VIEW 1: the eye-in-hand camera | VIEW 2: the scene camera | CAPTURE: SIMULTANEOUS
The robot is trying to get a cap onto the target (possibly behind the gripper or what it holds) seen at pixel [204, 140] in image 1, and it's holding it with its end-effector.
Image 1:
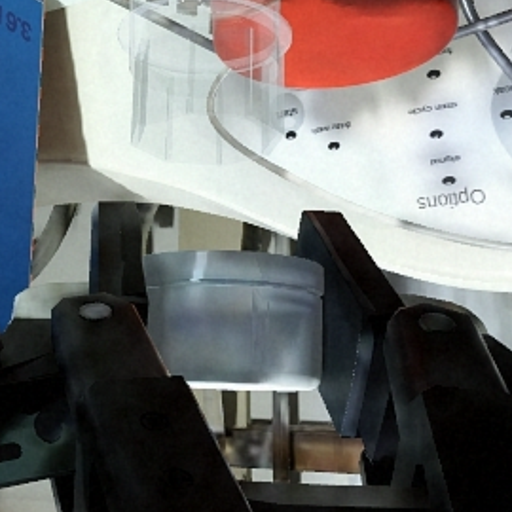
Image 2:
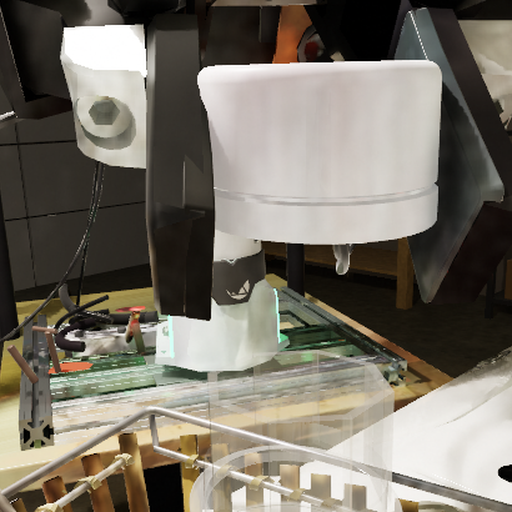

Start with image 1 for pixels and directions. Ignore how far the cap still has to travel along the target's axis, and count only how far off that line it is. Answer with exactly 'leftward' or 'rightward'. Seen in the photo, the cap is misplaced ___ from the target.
rightward

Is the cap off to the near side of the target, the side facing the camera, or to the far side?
near

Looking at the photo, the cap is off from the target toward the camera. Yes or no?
Yes

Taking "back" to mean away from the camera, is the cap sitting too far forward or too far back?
too far forward

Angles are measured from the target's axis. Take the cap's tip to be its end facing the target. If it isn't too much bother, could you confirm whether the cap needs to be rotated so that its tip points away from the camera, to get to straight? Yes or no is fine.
Yes

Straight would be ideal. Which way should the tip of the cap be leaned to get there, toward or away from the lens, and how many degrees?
Away from the lens, 4.5°

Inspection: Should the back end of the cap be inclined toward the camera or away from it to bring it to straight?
The back end should be inclined 4.5° toward the camera.
